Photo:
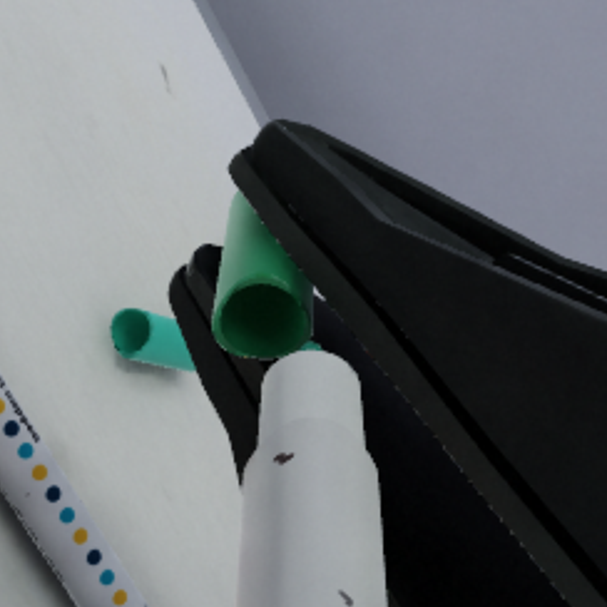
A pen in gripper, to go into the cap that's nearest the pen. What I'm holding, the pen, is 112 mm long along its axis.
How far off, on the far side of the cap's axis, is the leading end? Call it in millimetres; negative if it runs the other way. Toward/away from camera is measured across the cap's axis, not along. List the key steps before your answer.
Leading end at [310, 345], cap at [262, 321]
Gap along the axis ≈ 19.4 mm
Pushed straight in, it lands at [311, 254]
Its miss has a component of 68.8 px toward the camera
Scale that way ≈ 7.49 px/mm
Offset = 68.8 / 7.49 = 9.2 mm
Answer: -9.2
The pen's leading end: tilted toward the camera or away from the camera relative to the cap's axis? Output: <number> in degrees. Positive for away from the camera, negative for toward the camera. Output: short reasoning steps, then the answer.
If it were straight, the pen would be seen about 32° from end-on
It's seen about 37° from end-on
Its rear end leans 37 - 32 = 5° away from the camera, so its leading end points toward the camera
Answer: -5
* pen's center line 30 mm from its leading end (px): [311, 570]
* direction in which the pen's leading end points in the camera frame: [-0.01, -0.60, 0.80]
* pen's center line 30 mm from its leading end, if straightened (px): [308, 548]
